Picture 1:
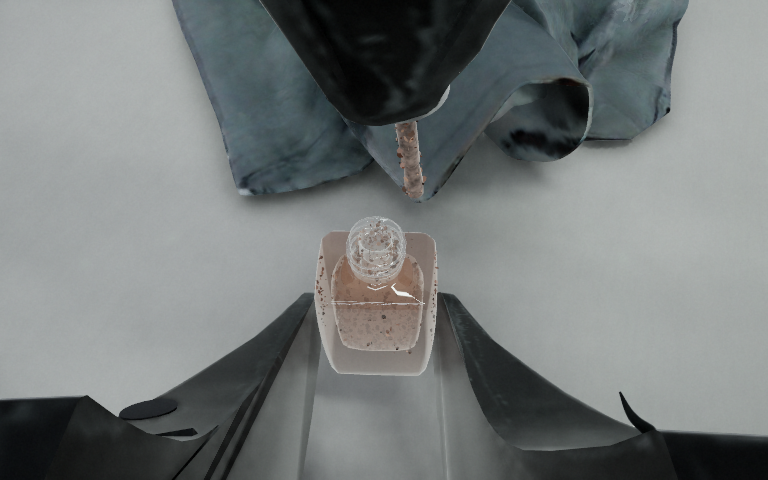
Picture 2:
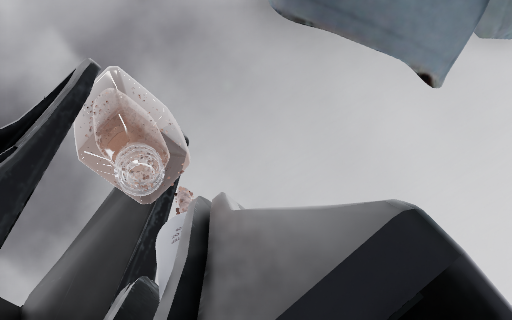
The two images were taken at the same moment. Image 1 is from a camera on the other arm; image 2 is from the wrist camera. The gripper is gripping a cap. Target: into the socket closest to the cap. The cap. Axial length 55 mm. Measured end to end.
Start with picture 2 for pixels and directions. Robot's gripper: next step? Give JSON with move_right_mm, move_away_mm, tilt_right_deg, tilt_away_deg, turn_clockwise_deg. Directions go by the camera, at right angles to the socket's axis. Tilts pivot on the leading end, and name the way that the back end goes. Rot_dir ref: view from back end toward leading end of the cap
{"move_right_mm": -8.0, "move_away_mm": -3.5, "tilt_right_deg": 5, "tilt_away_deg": 6, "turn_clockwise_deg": 0}
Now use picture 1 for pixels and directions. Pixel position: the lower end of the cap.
(413, 193)
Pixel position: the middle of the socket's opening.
(375, 236)
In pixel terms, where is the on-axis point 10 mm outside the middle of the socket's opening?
(375, 204)
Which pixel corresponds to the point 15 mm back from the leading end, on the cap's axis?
(405, 136)
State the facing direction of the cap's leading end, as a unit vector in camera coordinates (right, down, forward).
[0.13, 0.56, 0.82]
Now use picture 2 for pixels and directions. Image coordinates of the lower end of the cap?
(182, 191)
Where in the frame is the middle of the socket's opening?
(141, 177)
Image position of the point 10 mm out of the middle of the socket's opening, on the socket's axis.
(147, 196)
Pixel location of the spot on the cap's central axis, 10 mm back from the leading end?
(185, 209)
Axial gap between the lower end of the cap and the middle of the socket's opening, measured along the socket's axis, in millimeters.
7.2 mm
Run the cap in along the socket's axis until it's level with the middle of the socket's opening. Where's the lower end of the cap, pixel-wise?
(176, 178)
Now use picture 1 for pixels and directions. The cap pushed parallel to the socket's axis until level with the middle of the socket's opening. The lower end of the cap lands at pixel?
(411, 216)
